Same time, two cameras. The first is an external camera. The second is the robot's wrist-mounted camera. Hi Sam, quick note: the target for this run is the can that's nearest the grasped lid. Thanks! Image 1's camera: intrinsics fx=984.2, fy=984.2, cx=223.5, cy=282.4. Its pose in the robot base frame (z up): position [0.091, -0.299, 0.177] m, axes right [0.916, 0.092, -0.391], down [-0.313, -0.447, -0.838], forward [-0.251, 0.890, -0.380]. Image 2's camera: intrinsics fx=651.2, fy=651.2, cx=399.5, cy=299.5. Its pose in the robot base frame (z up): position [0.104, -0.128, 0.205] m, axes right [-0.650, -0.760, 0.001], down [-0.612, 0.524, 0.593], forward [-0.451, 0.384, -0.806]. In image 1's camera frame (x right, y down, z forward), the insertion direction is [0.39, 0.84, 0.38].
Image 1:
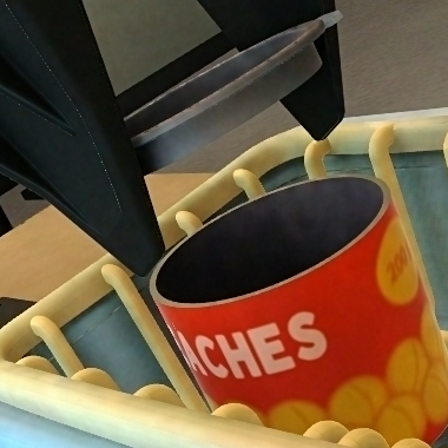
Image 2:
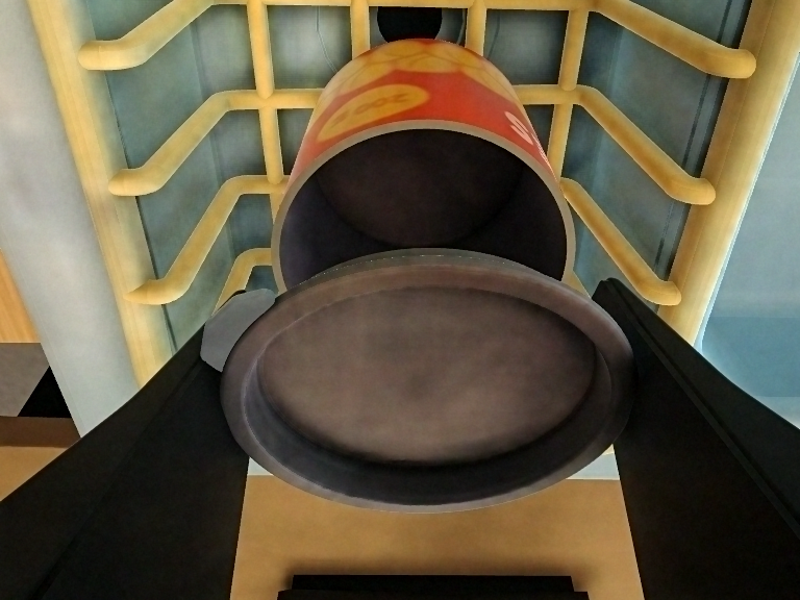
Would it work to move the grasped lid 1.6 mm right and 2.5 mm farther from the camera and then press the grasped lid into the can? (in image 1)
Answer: Not yet. That move goes the wrong way. Swing the grasped lid's back end 5 degrees right and 7 degrees closer to the camera, pivoting on its leading end. Shift the grasped lid 1.6 mm right and 2.5 mm closer to the camera. Then slide it straight in.
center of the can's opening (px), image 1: (267, 237)
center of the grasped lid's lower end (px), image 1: (210, 123)
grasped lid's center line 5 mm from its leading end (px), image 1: (199, 104)
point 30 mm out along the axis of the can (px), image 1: (218, 125)
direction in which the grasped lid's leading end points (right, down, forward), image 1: [0.48, 0.83, 0.27]
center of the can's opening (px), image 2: (422, 263)
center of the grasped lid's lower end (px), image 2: (425, 375)
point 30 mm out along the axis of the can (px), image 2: (427, 361)
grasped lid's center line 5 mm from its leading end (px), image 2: (426, 399)
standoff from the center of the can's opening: 30.5 mm
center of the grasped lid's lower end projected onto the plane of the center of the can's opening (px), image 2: (420, 275)
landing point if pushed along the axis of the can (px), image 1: (260, 236)
